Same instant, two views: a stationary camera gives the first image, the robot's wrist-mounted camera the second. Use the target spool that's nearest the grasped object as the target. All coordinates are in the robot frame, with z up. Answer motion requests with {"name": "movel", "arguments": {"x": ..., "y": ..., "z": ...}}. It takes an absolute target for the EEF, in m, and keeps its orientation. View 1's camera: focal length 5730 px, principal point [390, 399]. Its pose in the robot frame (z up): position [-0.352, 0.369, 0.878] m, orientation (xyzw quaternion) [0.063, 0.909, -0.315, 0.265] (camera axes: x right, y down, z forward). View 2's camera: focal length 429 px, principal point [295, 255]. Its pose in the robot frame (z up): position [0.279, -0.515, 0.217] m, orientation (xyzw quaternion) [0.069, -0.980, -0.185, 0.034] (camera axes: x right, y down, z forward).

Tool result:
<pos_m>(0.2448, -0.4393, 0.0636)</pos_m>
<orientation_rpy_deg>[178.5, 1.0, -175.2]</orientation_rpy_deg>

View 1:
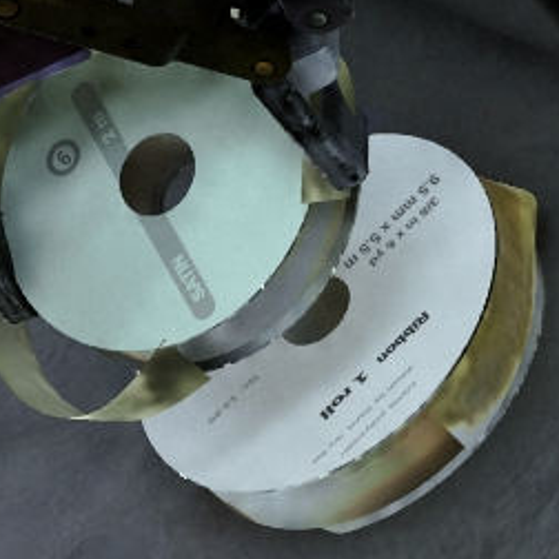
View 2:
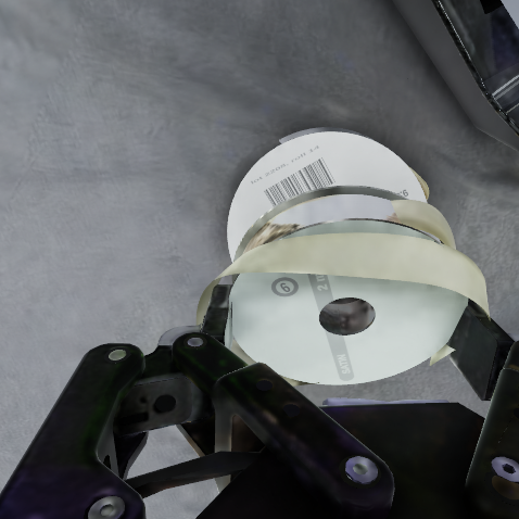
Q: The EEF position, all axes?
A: (0.2448, -0.4393, 0.0636)
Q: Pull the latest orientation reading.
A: [178.5, 1.0, -175.2]
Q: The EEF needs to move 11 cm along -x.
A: {"name": "movel", "arguments": {"x": 0.1348, "y": -0.4393, "z": 0.0636}}
